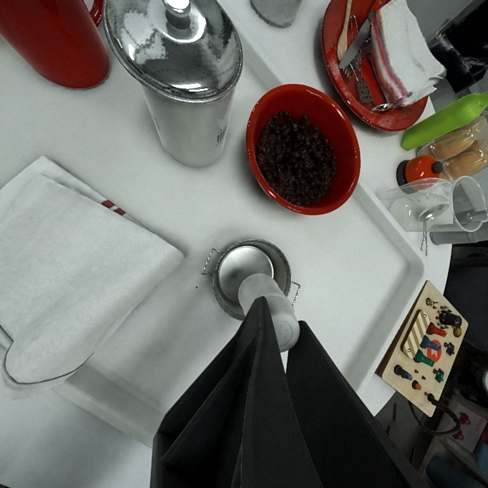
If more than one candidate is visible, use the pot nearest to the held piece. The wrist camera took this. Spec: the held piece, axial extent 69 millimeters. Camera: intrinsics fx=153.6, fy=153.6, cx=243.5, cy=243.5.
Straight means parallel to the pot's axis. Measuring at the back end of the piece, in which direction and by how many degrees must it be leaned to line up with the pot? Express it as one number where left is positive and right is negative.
-9°
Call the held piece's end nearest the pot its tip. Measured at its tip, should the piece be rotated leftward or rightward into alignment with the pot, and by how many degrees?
Leftward, 9°
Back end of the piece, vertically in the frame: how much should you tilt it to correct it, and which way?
5°, up
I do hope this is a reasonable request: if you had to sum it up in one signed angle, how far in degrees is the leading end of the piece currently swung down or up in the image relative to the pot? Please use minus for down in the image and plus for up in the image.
+5°
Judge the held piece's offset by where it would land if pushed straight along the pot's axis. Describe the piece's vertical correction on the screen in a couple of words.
Move it up
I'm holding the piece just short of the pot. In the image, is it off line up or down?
down
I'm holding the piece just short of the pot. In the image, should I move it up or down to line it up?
up
